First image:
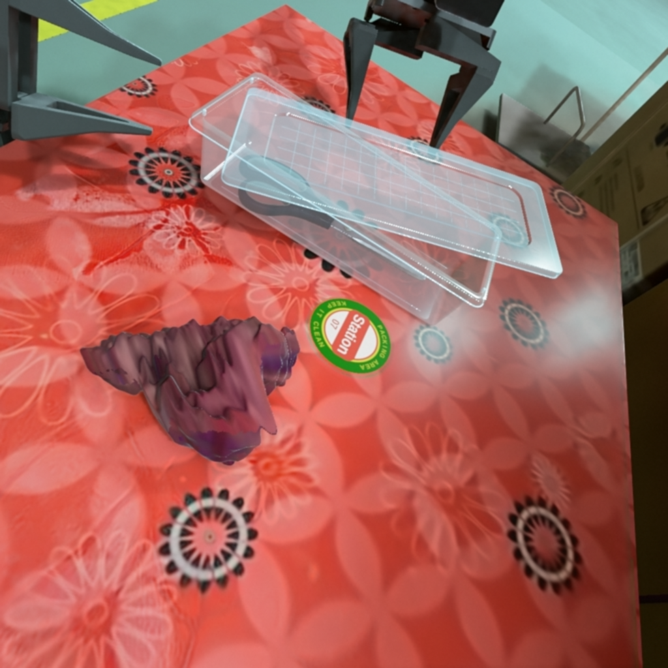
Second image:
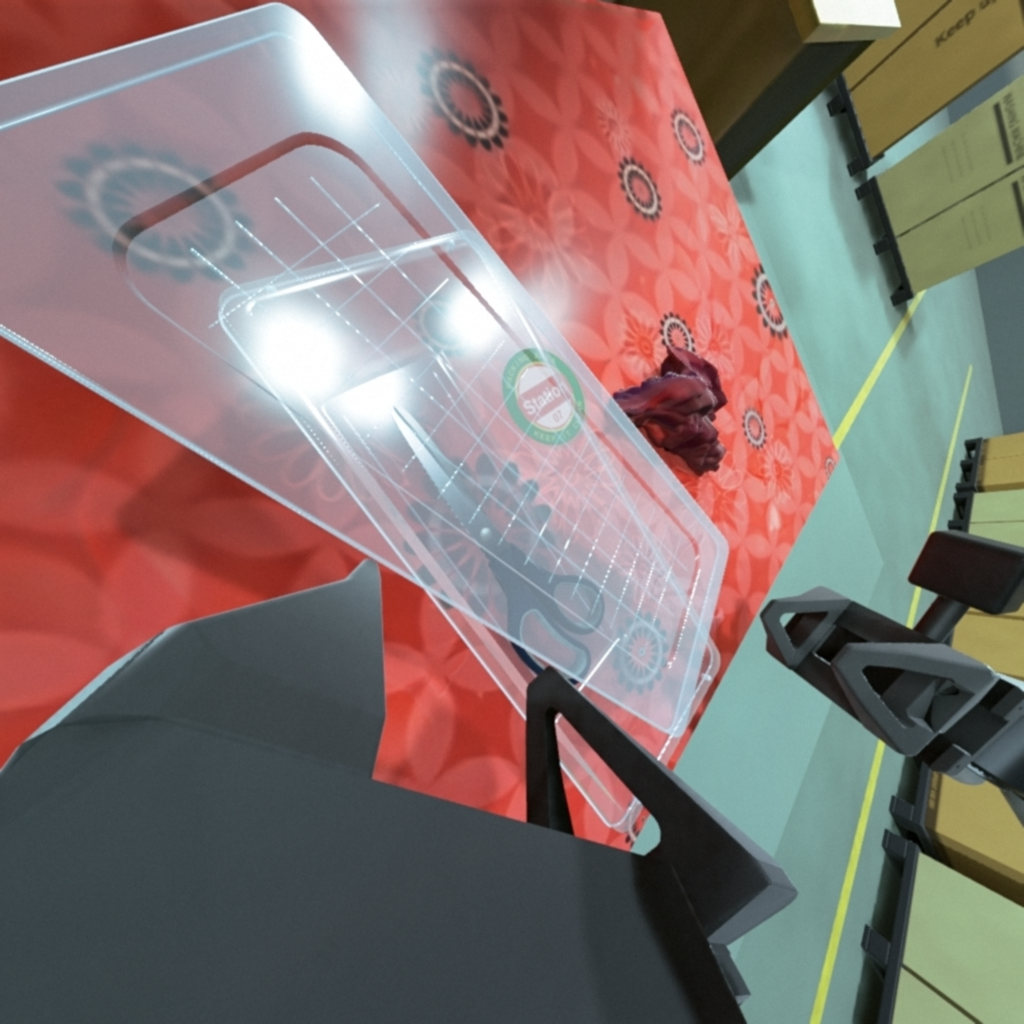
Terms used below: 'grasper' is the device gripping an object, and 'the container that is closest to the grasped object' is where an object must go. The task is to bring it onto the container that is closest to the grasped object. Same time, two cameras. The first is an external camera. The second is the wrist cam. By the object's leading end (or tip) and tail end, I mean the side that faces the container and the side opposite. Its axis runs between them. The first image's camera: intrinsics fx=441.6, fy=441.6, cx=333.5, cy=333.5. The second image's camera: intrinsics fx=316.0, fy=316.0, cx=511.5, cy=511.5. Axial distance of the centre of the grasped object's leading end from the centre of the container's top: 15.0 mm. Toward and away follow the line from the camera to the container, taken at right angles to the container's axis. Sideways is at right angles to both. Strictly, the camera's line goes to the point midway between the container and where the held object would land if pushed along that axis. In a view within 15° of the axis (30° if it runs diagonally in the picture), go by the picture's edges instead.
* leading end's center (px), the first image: (403, 186)
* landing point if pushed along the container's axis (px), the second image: (514, 482)
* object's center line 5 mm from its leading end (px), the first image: (405, 181)
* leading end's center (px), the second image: (531, 476)
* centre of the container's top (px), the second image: (552, 538)
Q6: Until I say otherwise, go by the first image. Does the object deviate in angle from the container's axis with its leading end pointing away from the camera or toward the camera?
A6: away
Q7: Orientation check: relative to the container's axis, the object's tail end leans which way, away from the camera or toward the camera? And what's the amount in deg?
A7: toward, 3.5°
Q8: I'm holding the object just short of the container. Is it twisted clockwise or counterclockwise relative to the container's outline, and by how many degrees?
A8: Counterclockwise, 19.7 degrees.
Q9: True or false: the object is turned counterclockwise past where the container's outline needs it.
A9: True
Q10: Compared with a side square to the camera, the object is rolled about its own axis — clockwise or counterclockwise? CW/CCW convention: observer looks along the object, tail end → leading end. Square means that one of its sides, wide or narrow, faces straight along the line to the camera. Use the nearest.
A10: counterclockwise
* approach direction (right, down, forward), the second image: [-0.46, 0.10, 0.89]
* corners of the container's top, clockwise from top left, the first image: (186, 115), (257, 69), (503, 230), (485, 306)
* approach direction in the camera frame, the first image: [-0.37, 0.51, 0.78]
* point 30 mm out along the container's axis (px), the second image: (595, 537)
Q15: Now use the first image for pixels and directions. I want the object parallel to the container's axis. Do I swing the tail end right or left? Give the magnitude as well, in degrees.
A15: right, 3.7°
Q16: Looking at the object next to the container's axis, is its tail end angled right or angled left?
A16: left
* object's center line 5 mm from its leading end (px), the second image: (538, 474)
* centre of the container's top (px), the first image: (363, 179)
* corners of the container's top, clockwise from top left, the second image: (200, 291), (476, 224), (724, 660), (624, 843)
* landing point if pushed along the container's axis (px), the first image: (394, 199)
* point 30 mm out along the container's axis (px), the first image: (379, 151)
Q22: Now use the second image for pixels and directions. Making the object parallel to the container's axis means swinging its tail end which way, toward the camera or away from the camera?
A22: toward
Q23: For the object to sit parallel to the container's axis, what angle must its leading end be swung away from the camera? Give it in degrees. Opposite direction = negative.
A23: 4.8
